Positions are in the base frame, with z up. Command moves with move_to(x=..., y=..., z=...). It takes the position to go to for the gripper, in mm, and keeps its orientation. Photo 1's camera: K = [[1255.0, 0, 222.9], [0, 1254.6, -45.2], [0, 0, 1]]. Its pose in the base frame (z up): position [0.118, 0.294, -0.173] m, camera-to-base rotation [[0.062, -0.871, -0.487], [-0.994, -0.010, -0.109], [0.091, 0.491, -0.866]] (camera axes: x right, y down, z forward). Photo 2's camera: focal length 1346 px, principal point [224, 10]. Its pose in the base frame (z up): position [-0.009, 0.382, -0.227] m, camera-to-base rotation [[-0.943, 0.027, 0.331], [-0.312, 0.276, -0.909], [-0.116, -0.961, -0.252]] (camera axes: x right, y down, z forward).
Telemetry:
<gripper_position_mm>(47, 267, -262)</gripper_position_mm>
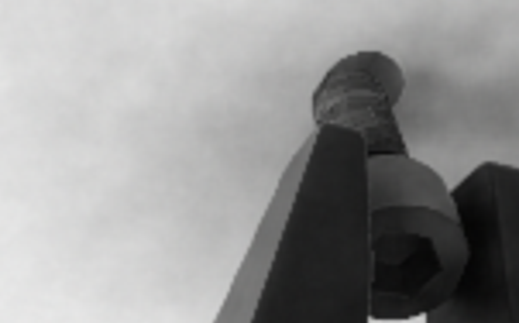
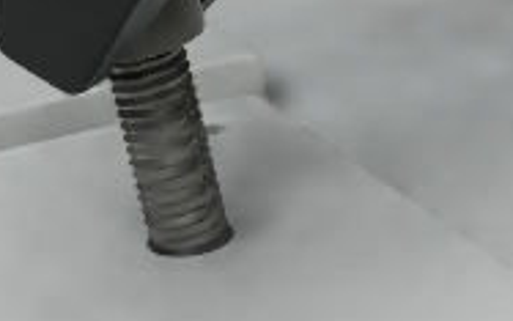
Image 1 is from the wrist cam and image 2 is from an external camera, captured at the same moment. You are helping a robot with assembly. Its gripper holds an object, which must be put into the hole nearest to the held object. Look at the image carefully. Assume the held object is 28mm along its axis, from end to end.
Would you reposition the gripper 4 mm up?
move_to(x=47, y=267, z=-258)
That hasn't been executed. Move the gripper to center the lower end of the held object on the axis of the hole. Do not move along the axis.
move_to(x=48, y=265, z=-262)
